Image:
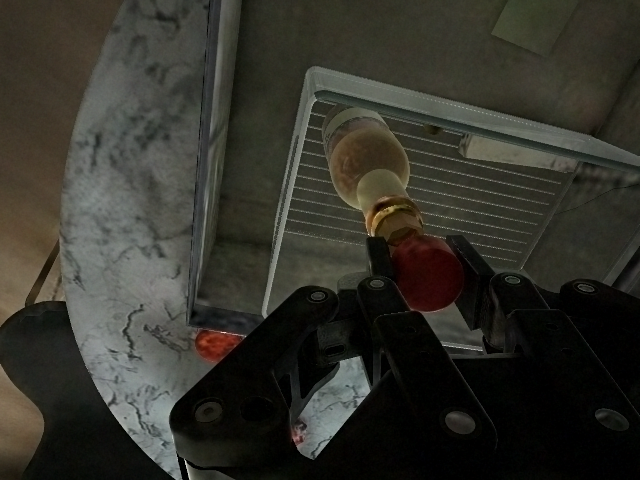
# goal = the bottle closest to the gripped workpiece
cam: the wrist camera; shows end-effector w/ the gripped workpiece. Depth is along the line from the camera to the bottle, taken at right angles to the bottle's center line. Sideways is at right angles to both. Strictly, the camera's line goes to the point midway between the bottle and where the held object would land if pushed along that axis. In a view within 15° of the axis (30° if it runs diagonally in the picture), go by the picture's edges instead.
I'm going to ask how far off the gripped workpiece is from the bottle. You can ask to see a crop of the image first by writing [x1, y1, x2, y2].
[330, 180, 500, 350]
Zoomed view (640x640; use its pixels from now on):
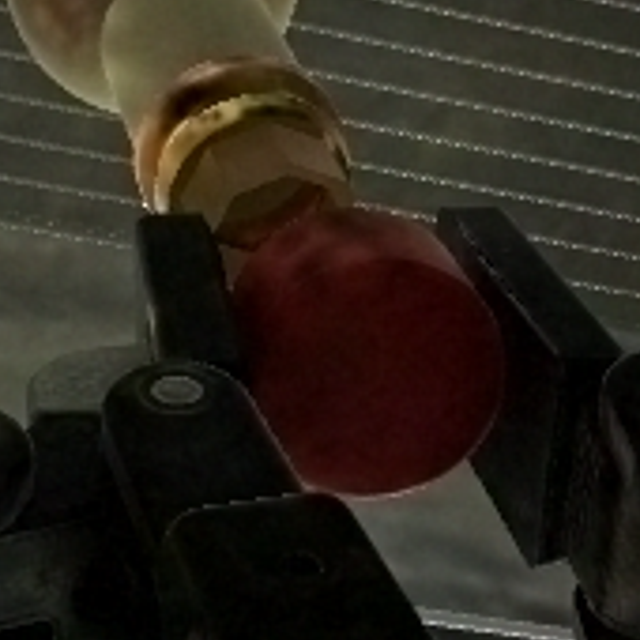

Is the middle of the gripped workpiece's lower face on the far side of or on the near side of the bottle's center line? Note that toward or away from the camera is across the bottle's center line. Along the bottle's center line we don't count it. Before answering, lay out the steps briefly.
Leading end at (344, 322), bottle at (280, 238)
Gap along the axis ≈ 24.1 mm
Pushed straight on, it lands at (284, 202)
Its miss has a component of 30.9 px to the near side
Scale that way ≈ 7.31 px/mm
Offset = 30.9 / 7.31 = 4.2 mm
Final answer: Near side

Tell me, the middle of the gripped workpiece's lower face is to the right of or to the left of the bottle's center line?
Right

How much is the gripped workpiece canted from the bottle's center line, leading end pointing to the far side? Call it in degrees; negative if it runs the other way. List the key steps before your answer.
Leading end at (344, 322)
10 mm back along its center line: (369, 367)
If it were straight, that would be at (374, 382)
The difference has a component of 14.2 px to the near side
At about 8.29 px/mm, that's 14.2 / 8.29 = 1.7 mm
Its tail end leans asin(1.7 / 10) = 10° that way, so its leading end points to the far side
Final answer: +10
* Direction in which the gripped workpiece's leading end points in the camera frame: [0.00, -0.36, 0.93]
